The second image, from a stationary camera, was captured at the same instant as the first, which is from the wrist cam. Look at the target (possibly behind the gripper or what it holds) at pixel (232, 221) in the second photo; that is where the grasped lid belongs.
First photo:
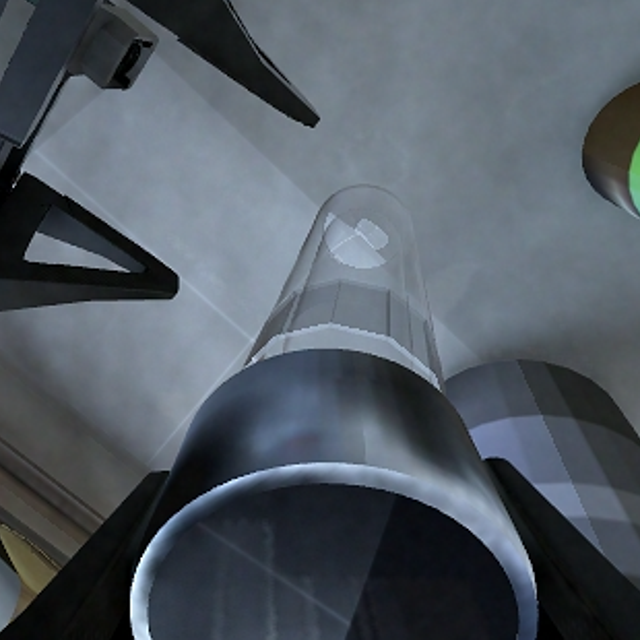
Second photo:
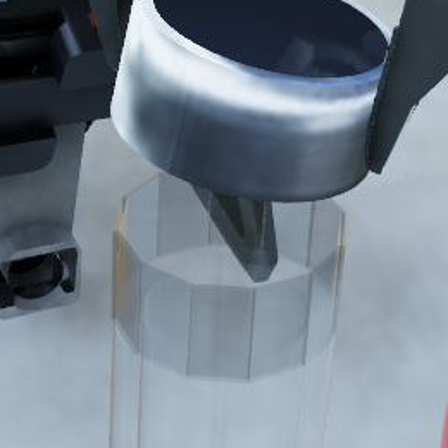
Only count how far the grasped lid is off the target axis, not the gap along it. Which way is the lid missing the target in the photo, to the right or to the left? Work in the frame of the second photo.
It's missing it to the right.
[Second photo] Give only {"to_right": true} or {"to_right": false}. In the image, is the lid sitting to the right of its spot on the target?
{"to_right": true}
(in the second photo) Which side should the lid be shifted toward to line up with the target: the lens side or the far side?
the lens side
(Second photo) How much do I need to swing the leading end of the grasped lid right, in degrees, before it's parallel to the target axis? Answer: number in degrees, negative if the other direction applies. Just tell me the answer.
9
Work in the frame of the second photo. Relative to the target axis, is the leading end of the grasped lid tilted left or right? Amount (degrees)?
Left, 9°
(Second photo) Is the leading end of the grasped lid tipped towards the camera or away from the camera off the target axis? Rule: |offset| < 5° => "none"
none
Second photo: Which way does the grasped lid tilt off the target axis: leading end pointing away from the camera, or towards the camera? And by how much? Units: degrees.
Towards, 1°
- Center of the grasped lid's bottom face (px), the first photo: [326, 480]
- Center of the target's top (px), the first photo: [338, 417]
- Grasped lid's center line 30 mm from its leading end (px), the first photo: [330, 626]
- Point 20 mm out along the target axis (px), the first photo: [329, 477]
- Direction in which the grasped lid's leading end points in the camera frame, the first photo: [0.04, -0.27, 0.96]
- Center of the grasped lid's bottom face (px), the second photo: [244, 129]
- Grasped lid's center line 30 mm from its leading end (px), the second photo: [271, 22]
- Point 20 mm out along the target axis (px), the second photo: [236, 154]
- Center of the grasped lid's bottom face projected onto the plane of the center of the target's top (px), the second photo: [238, 212]
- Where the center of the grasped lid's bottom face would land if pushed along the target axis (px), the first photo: [338, 405]
